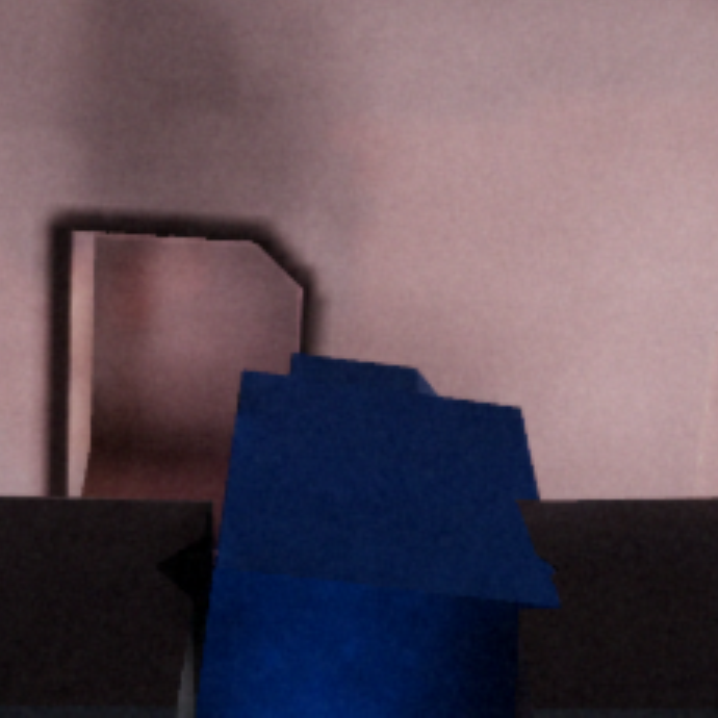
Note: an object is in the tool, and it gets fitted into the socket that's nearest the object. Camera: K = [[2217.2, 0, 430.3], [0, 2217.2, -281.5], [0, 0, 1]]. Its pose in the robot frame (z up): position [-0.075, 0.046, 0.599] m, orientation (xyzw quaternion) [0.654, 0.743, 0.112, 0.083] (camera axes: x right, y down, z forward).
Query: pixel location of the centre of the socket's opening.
(181, 417)
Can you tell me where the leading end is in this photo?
(353, 535)
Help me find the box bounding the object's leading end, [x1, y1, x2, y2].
[247, 353, 452, 708]
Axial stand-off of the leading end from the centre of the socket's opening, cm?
0.9 cm
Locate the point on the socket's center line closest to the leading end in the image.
(164, 534)
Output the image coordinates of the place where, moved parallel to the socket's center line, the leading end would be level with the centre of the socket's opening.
(355, 419)
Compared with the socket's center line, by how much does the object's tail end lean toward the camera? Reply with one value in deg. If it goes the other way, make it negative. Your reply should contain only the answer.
+10
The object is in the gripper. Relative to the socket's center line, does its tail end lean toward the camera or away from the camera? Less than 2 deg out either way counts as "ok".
Toward
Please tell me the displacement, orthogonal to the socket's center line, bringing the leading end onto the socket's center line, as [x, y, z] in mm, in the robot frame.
[0.9, -8.6, 0.0]
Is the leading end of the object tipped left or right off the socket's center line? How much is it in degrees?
1 deg right
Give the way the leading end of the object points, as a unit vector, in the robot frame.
[0.18, 0.02, -0.98]
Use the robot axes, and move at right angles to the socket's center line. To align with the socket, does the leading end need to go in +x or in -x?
+x
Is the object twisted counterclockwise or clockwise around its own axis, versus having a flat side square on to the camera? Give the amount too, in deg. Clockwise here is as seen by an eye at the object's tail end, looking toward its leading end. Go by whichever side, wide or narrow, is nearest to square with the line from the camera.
6 deg clockwise
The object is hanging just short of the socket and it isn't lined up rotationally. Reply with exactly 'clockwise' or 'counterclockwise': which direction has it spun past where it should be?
clockwise
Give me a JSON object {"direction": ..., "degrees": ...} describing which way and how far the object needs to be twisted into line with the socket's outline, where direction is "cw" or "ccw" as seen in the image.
{"direction": "ccw", "degrees": 4}
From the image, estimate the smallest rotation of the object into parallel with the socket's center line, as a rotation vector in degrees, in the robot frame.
[-1, 10, 0]
